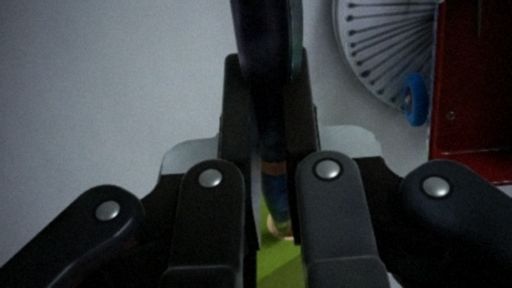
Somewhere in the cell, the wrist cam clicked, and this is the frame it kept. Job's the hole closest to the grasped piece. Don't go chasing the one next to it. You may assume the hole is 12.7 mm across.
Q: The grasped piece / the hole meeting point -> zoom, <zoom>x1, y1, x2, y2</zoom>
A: <zoom>220, 140, 360, 280</zoom>
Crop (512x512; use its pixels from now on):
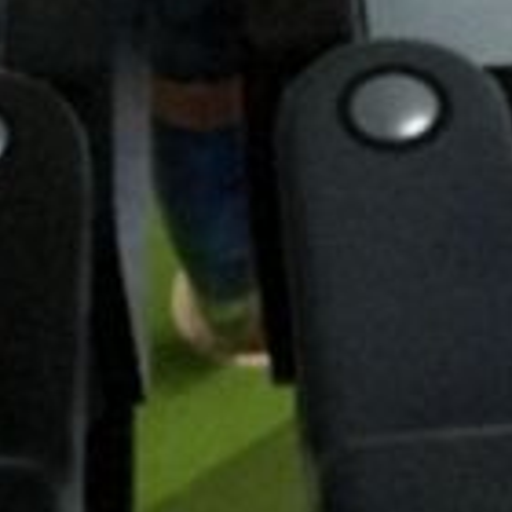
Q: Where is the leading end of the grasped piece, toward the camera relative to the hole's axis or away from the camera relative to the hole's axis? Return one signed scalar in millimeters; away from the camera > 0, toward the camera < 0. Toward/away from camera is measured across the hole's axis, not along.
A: -6.0
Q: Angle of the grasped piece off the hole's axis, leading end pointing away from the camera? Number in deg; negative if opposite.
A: 1
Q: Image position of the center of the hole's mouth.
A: (248, 297)
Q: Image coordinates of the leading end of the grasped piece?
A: (234, 342)
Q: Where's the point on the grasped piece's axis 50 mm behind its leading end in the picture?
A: (202, 35)
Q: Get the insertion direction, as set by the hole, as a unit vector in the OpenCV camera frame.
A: [0.10, 0.62, 0.78]
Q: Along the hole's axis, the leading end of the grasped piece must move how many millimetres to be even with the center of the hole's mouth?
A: 2.1 mm
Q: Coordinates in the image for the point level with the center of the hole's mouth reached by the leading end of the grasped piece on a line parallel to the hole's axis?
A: (235, 353)
